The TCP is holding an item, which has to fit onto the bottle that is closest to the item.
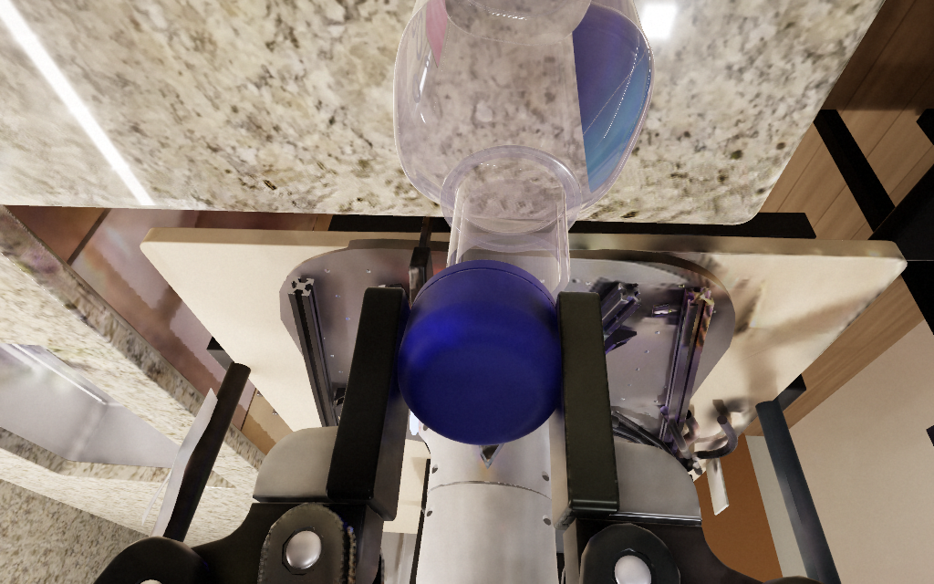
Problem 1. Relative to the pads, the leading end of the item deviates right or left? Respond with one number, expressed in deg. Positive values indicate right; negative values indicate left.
0.3
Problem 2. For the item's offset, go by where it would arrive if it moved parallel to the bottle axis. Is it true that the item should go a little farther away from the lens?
No
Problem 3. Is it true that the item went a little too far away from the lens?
Yes
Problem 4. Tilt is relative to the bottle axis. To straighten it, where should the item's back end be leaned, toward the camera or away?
It should be leaned away from the camera.
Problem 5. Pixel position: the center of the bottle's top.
[507, 275]
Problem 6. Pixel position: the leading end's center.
[484, 327]
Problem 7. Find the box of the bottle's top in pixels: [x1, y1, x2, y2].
[446, 231, 571, 310]
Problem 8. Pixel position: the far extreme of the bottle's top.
[504, 310]
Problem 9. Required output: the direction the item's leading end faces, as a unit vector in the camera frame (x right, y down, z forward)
[0.08, -0.46, 0.88]
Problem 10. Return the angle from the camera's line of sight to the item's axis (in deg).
31.8
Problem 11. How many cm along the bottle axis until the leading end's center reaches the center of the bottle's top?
0.9 cm
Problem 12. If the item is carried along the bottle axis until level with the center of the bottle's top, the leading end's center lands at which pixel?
[486, 292]
